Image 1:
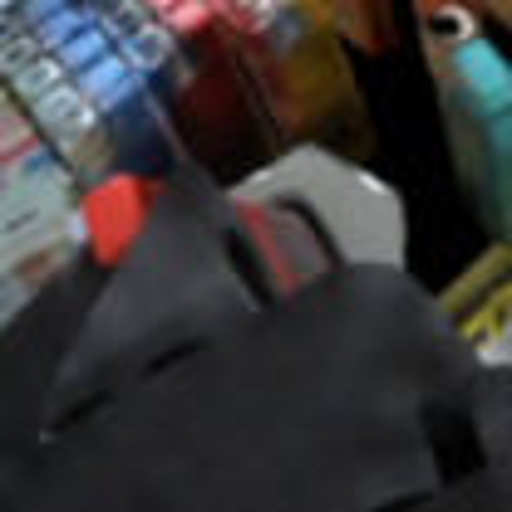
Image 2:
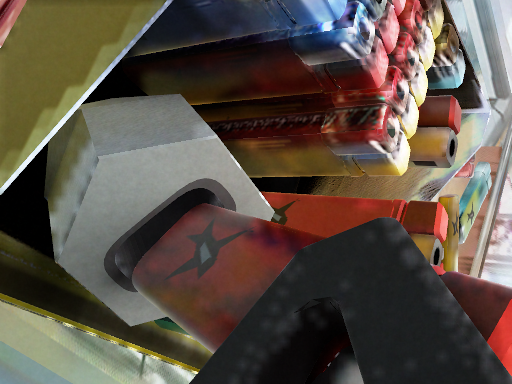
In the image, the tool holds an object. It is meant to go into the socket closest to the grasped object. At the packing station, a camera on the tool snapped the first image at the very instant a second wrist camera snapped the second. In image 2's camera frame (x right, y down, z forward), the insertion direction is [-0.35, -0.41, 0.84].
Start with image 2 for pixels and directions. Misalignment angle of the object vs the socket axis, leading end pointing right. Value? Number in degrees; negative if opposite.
-14

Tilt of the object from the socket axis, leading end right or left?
left

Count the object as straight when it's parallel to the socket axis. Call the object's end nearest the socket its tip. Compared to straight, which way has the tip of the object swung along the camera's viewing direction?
Away from the camera
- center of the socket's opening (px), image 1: (306,260)
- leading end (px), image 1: (306,265)
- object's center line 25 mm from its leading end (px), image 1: (264,263)
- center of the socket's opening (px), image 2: (171,236)
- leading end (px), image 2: (176,249)
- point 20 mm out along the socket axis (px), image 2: (195,286)
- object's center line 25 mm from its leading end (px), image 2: (228,276)
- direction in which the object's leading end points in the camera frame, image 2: [-0.48, -0.10, 0.87]
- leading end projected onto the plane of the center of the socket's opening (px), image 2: (170,236)
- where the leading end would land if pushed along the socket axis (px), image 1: (306,261)
